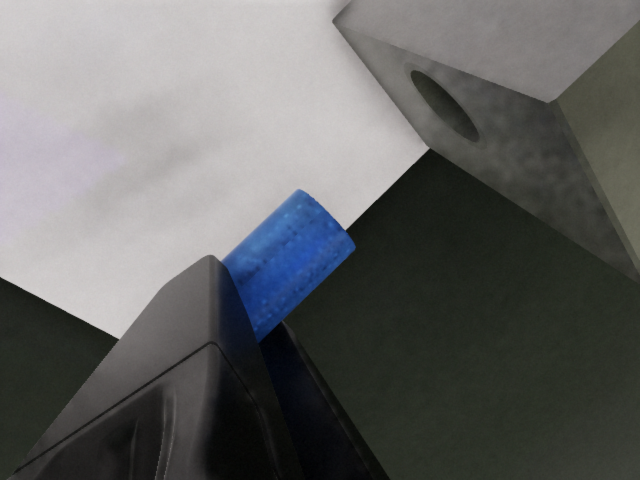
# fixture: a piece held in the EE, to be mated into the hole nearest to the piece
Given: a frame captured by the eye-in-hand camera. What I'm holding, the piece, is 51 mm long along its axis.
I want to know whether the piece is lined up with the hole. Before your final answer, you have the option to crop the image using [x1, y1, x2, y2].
[200, 0, 580, 380]
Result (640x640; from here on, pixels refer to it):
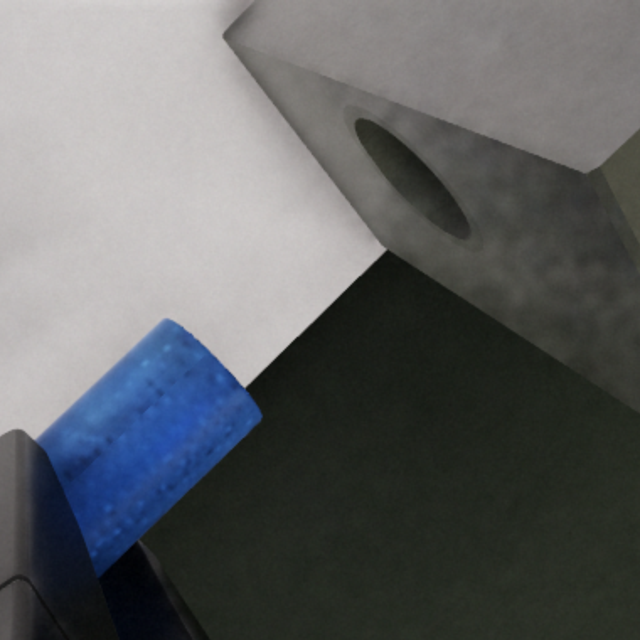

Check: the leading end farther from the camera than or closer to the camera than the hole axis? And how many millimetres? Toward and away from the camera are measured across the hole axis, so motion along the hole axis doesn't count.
Closer, 0.1 mm

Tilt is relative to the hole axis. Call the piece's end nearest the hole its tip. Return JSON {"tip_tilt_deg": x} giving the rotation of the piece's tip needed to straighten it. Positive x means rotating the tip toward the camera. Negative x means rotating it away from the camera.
{"tip_tilt_deg": 11}

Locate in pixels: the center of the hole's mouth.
(411, 180)

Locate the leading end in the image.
(217, 364)

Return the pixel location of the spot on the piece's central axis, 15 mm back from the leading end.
(112, 464)

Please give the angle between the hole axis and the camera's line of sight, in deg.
77°

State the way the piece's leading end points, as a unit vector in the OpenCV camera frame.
[0.72, -0.69, 0.09]

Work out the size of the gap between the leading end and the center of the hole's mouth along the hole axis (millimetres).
27.1 mm

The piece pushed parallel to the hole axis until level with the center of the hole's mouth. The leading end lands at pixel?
(410, 178)

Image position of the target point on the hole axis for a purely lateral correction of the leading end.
(219, 366)
